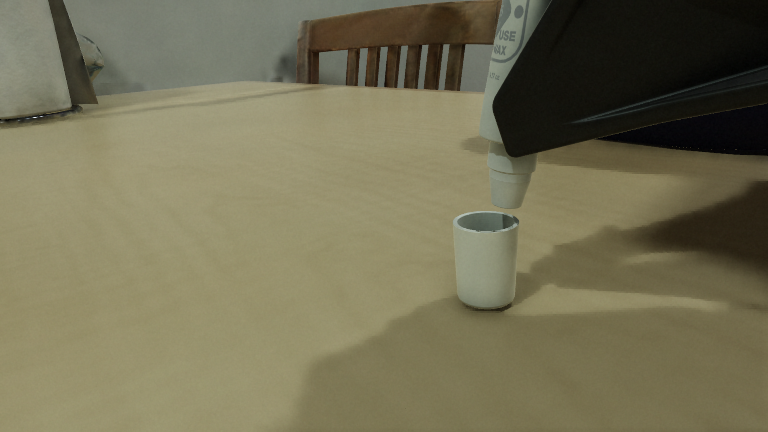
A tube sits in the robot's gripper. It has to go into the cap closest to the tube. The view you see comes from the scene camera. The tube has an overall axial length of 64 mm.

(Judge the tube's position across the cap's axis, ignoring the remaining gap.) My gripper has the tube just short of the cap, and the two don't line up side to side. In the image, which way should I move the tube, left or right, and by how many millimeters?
Left, 4.6 mm
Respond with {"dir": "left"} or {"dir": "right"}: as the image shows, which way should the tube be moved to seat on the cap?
{"dir": "left"}
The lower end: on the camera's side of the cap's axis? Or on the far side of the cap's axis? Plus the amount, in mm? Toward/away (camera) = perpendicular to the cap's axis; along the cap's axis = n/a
0.0 mm
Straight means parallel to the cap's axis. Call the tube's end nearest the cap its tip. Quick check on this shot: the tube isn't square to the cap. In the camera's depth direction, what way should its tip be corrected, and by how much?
Toward the camera, 1.7°
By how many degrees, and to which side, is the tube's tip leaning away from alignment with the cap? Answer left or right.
6.4 degrees, left
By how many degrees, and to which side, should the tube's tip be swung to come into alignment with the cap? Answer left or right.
6.4 degrees, right
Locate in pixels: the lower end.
[506, 205]
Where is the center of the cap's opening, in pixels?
[485, 221]
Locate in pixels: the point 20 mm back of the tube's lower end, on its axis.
[517, 117]
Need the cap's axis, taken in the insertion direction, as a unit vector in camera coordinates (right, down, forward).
[0.06, 0.95, 0.31]
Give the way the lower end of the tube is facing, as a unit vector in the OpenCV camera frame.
[-0.04, 0.93, 0.36]
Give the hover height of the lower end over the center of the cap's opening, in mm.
3.8
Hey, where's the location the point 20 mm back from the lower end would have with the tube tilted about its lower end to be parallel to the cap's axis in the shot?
[506, 116]
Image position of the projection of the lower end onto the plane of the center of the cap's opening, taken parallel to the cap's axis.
[506, 221]
